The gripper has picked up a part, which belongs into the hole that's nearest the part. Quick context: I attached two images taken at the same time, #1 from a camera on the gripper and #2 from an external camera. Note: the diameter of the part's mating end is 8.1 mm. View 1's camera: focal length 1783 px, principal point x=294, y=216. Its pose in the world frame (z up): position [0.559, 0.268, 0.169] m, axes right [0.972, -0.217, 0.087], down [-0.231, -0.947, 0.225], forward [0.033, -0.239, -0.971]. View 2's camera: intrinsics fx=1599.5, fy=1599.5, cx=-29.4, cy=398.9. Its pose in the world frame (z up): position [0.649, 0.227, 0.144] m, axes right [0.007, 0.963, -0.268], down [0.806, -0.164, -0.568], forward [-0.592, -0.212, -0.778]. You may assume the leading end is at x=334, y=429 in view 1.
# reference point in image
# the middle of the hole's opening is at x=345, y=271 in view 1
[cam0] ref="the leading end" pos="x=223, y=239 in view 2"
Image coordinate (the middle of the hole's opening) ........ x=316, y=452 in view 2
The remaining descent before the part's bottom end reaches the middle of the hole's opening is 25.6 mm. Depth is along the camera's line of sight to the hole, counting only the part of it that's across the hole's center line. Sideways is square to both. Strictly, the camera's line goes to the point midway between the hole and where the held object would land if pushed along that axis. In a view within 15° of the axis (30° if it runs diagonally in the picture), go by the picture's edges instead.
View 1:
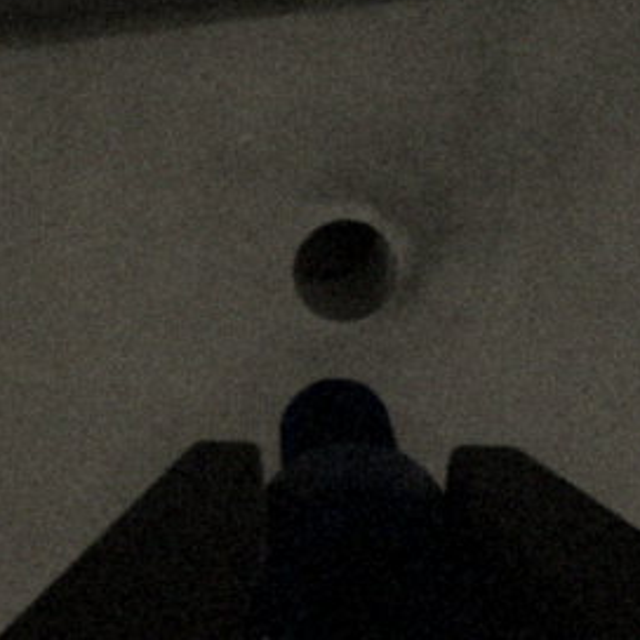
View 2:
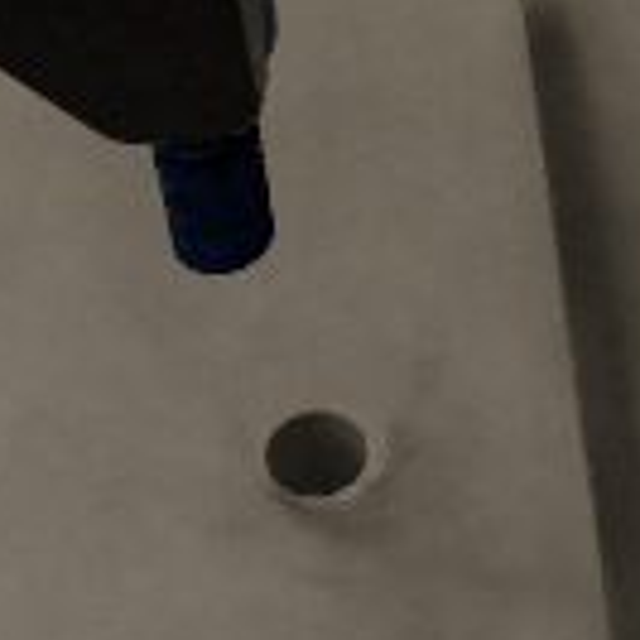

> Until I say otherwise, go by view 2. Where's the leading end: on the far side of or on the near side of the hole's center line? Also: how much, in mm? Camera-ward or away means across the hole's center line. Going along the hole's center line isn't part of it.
5 mm to the far side

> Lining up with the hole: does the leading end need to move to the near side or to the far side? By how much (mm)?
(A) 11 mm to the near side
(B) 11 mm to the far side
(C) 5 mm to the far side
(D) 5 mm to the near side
D

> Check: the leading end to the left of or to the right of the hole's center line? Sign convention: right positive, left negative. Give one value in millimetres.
-4

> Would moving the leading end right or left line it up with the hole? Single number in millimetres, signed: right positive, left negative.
4

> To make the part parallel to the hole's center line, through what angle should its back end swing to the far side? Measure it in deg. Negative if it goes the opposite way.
-3

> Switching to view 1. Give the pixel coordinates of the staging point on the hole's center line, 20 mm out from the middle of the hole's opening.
x=376, y=338

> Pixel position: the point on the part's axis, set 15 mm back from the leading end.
x=346, y=505

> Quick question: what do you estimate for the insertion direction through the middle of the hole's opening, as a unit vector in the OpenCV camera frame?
[-0.09, -0.22, 0.97]

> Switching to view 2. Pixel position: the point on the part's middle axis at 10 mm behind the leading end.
x=207, y=148

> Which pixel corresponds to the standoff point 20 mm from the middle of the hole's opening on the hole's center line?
x=291, y=318

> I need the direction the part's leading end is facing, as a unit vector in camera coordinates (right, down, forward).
[0.25, 0.62, 0.75]

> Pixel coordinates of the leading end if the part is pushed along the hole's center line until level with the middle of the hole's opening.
x=263, y=417

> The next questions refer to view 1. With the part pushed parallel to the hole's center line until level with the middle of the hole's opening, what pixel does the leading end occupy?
x=302, y=329

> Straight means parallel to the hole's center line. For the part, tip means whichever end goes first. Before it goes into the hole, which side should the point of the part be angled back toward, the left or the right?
It should be angled back toward the left.

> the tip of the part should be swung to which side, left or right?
left

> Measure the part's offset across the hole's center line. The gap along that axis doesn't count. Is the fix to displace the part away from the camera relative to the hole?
No

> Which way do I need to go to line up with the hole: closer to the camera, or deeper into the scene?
Closer to the camera.
